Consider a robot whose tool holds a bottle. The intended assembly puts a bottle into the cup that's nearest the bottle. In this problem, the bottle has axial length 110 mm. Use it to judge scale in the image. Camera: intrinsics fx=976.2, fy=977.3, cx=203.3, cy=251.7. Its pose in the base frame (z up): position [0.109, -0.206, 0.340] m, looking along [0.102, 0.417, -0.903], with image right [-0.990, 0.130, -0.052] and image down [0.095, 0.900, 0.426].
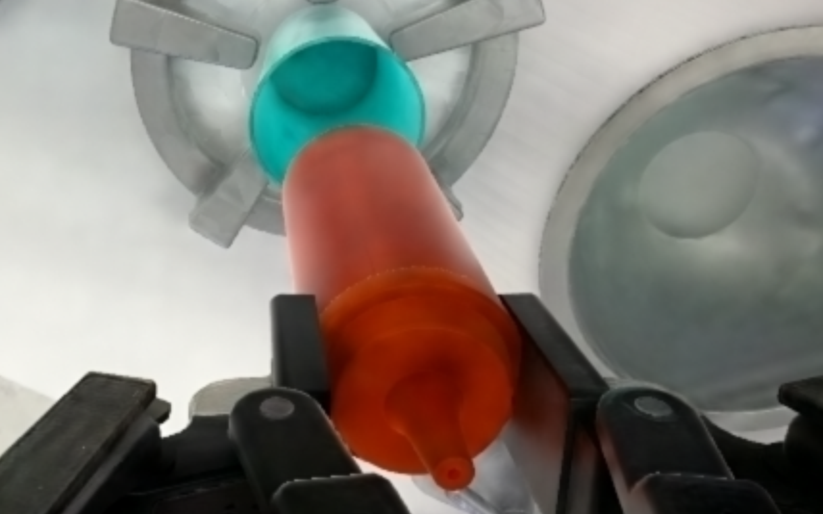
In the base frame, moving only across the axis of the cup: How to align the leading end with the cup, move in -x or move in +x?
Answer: +x

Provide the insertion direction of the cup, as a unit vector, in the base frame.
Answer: [0.00, 0.00, -1.00]

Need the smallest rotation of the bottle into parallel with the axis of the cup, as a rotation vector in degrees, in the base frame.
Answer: [2, -1, 0]

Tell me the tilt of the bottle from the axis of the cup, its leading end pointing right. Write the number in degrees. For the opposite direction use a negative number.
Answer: +1

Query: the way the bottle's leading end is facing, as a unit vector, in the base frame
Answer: [-0.01, -0.03, -1.00]

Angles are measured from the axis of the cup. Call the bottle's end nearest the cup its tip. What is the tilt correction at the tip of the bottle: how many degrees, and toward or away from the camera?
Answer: 2° away from the camera

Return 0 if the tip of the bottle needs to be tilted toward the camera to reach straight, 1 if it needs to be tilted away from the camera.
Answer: 1

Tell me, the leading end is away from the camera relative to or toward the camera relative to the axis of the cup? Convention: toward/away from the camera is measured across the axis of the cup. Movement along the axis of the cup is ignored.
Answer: away

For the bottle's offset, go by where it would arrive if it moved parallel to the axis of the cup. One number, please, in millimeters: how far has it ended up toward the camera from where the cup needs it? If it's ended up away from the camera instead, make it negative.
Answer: -4 mm
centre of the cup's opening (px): [336, 124]
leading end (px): [355, 191]
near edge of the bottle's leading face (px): [339, 124]
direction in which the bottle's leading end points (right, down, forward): [0.06, -0.45, 0.89]
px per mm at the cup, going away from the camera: 3.5
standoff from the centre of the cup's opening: 42 mm
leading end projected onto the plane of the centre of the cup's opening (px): [342, 135]
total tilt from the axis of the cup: 2°
